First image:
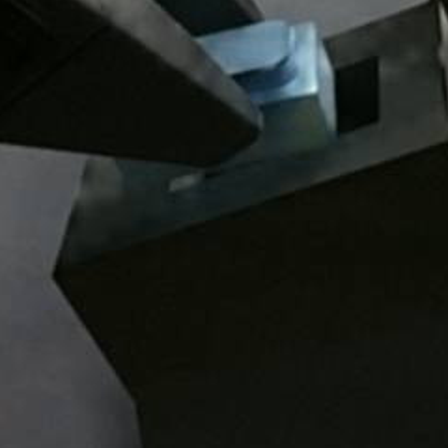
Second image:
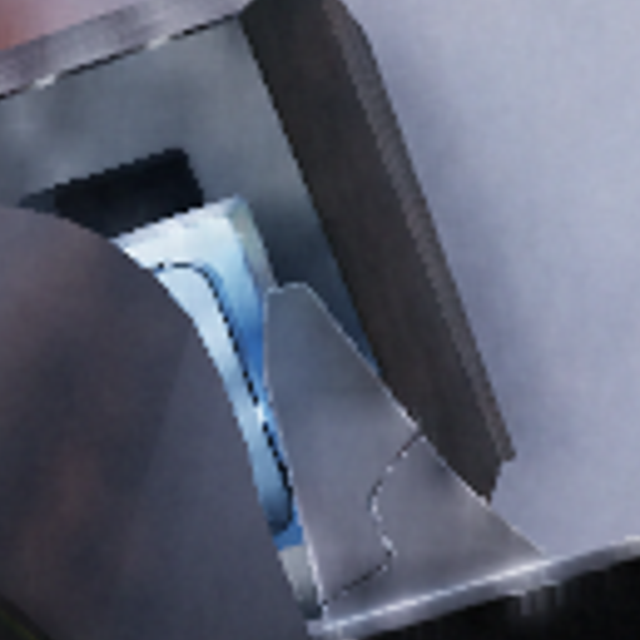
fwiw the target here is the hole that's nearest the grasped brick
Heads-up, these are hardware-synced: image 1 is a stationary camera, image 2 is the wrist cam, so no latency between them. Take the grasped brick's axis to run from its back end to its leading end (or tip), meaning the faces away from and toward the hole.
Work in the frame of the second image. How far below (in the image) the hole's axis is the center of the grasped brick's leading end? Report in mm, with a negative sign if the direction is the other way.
2.1
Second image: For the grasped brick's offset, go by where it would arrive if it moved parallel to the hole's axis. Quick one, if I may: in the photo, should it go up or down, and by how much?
Up, 2.1 mm
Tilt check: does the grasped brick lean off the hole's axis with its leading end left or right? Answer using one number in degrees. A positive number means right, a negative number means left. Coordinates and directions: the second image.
-5
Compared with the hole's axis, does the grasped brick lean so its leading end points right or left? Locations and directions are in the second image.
Left
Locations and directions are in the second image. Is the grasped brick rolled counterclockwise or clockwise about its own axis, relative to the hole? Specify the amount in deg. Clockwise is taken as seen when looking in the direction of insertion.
0 degrees
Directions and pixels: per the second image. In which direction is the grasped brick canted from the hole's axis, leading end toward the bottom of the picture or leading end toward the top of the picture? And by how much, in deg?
11 degrees down
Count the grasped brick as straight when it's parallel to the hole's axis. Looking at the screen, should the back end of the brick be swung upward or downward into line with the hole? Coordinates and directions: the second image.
downward
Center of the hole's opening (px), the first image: (275, 122)
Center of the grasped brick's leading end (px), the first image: (231, 129)
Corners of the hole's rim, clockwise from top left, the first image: (182, 123), (378, 54), (379, 121), (168, 193)
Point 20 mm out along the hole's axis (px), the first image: (219, 16)
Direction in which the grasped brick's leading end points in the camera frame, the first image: [0.28, 0.77, 0.57]
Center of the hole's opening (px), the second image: (163, 328)
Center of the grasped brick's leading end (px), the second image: (222, 374)
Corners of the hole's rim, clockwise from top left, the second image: (14, 199), (182, 145), (310, 454), (146, 498)
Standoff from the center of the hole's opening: 4.9 mm
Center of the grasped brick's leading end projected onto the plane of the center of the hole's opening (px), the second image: (234, 353)
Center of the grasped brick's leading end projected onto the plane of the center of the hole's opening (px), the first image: (245, 154)
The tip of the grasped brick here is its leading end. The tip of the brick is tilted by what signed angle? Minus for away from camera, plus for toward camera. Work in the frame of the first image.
-11°
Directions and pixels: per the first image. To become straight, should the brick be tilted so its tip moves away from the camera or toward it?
It should be tilted so its tip moves toward the camera.
